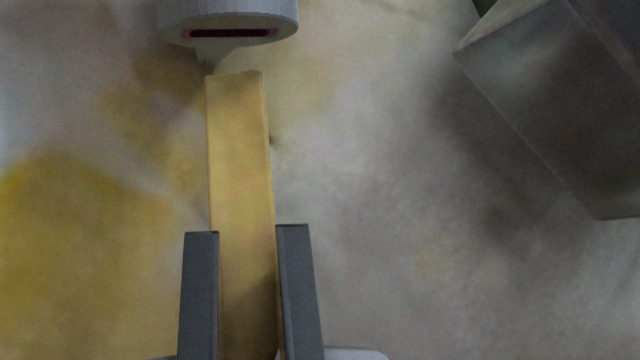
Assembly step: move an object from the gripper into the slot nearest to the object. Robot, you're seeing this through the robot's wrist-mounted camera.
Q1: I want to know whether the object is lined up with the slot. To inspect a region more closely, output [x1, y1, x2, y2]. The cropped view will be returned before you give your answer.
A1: [80, 0, 370, 290]
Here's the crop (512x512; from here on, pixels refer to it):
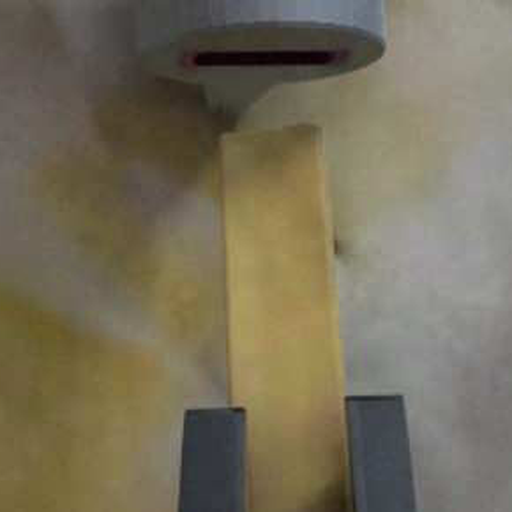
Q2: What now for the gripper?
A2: Tilt the object's rear end 14.3° away from the viewer, pivoting on its leading end. Twist it 16.5° clockwise, as seen from its rear end. Shift the object 3 mm toward the viewer. Then slide it straight in.
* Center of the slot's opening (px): (264,58)
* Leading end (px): (270,129)
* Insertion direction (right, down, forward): [-0.08, -1.00, 0.04]
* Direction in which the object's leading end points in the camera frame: [-0.09, -0.95, 0.29]
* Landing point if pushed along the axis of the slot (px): (265,64)
